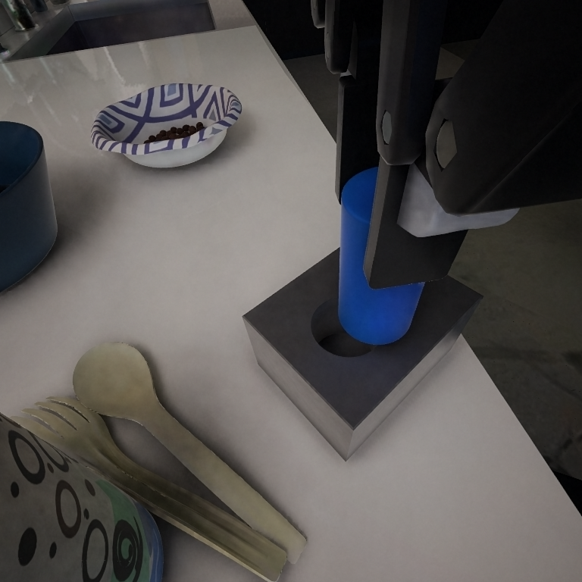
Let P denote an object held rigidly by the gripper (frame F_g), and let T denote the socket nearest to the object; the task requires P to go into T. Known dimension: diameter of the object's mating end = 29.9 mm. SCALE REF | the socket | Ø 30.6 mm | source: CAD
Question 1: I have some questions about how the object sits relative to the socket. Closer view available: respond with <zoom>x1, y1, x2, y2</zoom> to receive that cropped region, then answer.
<zoom>280, 210, 490, 420</zoom>
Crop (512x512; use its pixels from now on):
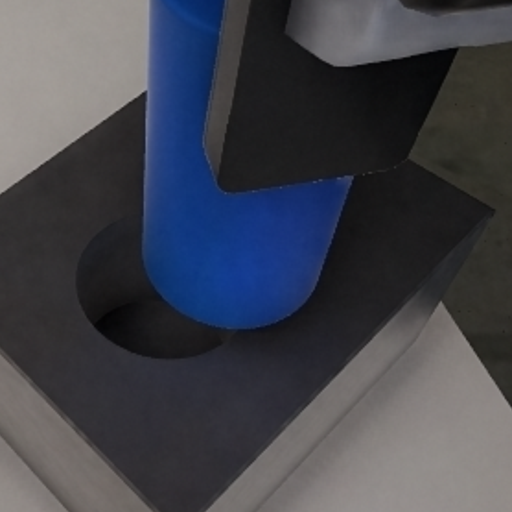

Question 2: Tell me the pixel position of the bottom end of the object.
(229, 254)

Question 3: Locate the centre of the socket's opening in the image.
(162, 280)

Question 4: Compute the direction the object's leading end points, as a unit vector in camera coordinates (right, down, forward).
[0.10, 0.63, 0.77]

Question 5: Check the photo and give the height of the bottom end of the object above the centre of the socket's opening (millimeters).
3.6

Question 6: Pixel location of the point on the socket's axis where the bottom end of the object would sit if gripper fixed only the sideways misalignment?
(163, 268)

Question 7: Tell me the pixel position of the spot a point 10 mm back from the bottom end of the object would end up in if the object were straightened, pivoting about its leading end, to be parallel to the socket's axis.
(236, 218)

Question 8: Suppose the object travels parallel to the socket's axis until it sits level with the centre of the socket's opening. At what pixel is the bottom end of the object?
(226, 266)

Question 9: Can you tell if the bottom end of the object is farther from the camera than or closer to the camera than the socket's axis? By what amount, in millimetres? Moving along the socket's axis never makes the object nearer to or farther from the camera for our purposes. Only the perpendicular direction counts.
5.3 mm farther

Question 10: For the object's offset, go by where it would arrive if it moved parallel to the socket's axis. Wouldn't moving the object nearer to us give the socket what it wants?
Yes

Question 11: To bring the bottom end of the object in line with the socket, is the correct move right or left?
Left
